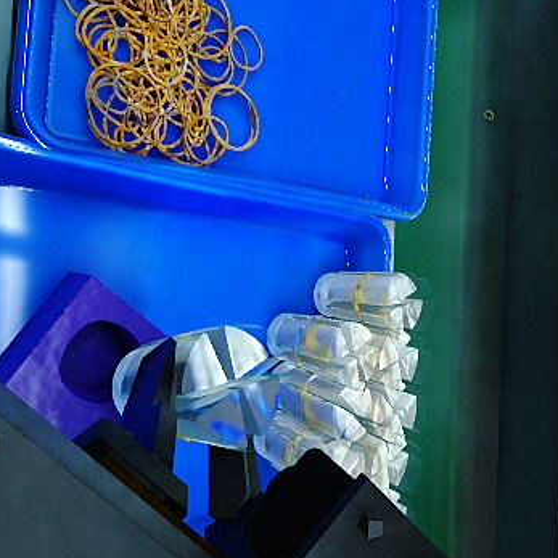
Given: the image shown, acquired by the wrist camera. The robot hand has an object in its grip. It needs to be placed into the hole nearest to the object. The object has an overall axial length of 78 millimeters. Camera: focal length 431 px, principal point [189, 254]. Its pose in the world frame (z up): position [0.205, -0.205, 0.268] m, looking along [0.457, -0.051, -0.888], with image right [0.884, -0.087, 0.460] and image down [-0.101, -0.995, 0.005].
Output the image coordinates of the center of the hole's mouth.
[102, 361]
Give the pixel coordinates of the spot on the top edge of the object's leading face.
[141, 347]
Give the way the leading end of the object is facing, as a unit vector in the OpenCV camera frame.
[-0.54, 0.25, 0.80]
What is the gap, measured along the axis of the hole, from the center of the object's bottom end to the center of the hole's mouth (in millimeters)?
18.7
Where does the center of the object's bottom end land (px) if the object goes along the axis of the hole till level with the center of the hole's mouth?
[133, 376]
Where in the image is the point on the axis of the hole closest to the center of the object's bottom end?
[113, 371]
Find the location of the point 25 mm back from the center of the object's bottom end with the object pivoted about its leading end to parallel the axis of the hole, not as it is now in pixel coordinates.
[167, 402]
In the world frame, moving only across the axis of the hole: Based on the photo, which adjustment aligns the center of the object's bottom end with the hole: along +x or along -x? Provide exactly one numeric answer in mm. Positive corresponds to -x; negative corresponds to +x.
15.3
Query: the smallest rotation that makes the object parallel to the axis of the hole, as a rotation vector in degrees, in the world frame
[14, -8, 0]
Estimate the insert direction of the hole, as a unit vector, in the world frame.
[0.00, 0.00, -1.00]
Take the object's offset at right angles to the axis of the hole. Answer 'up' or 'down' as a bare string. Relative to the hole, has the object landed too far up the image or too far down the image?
down
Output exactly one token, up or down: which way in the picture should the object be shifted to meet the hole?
up
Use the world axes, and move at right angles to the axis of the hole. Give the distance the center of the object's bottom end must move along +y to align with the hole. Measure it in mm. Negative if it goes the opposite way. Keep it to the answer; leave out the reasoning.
10.9
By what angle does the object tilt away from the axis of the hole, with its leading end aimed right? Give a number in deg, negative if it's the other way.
-6.5
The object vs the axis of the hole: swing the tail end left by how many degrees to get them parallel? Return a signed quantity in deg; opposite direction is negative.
6.5
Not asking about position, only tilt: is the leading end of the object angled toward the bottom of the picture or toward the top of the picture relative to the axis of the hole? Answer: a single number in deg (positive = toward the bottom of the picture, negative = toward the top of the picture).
15.0
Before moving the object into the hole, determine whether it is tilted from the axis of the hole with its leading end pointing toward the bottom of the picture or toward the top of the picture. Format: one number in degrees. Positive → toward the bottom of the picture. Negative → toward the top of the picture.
15.0
